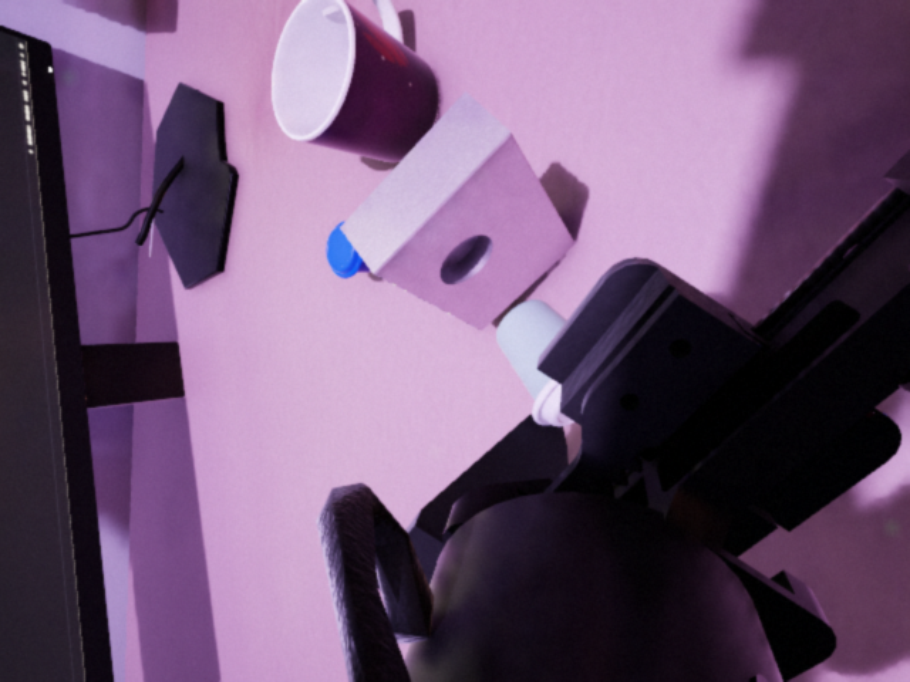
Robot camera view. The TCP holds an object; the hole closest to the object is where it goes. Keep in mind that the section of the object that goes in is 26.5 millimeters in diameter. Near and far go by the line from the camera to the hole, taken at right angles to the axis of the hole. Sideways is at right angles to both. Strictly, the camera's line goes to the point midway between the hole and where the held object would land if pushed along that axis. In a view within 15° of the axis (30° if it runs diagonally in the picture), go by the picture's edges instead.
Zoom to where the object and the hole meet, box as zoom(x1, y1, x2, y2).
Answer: zoom(410, 210, 590, 390)
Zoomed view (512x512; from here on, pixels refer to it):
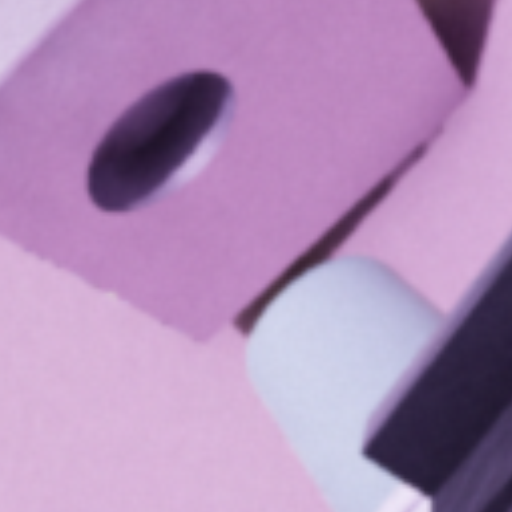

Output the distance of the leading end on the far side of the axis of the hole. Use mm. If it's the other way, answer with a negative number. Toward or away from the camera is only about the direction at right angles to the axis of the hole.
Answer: -0.2

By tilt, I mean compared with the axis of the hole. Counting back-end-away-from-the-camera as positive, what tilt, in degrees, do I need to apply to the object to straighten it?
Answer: 9 degrees

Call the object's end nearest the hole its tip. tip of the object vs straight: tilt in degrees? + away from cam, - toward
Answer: +9°

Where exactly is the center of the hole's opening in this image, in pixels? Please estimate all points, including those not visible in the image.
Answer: (162, 144)

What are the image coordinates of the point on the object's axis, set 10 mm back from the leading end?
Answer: (356, 367)

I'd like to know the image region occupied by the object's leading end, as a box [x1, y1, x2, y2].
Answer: [241, 249, 387, 384]

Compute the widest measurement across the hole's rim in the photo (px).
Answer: 182 px

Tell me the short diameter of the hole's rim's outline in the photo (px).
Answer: 95 px

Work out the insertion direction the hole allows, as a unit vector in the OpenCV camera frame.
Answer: [-0.55, -0.72, 0.42]

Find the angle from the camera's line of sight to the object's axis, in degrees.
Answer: 59°

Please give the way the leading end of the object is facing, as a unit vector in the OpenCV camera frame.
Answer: [-0.49, -0.67, 0.56]

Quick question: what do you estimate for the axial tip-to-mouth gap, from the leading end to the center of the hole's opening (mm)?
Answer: 37.7 mm

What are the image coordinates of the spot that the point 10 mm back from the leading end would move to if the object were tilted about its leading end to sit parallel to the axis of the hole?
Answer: (359, 370)

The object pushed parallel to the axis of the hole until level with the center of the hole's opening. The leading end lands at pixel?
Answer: (163, 142)

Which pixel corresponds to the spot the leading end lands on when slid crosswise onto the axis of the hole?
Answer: (313, 320)
